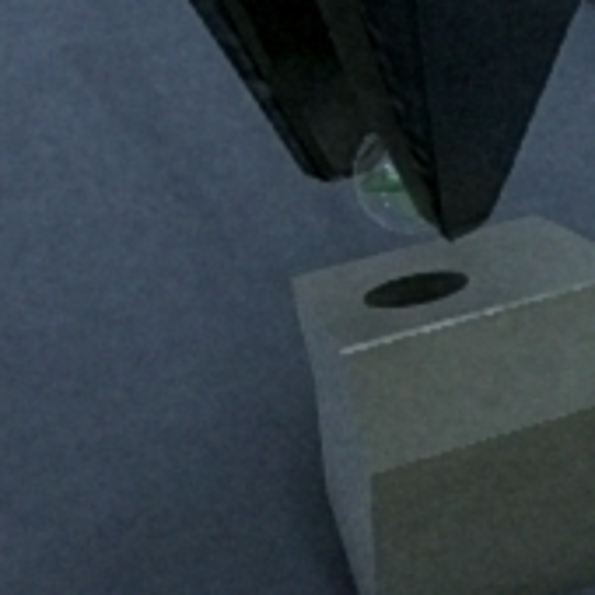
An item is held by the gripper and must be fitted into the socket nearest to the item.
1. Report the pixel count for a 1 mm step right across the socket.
7.3

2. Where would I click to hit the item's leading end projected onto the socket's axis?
[403, 228]

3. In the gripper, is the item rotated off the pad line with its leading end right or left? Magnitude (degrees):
Hard to tell from this view: probably between 16° left and 25° right. A closer look or another angle would help.

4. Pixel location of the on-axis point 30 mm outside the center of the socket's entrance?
[368, 60]

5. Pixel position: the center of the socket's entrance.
[415, 289]

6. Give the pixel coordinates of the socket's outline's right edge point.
[469, 278]

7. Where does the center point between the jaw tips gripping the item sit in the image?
[370, 206]

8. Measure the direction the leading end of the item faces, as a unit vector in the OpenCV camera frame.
[0.16, 0.88, 0.44]

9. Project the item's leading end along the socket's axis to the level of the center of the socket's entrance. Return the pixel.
[431, 291]

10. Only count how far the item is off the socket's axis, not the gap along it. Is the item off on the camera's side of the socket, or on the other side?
the camera's side

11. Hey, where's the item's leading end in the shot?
[418, 229]

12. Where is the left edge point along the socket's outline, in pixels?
[362, 299]

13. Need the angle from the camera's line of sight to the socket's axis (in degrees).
73°
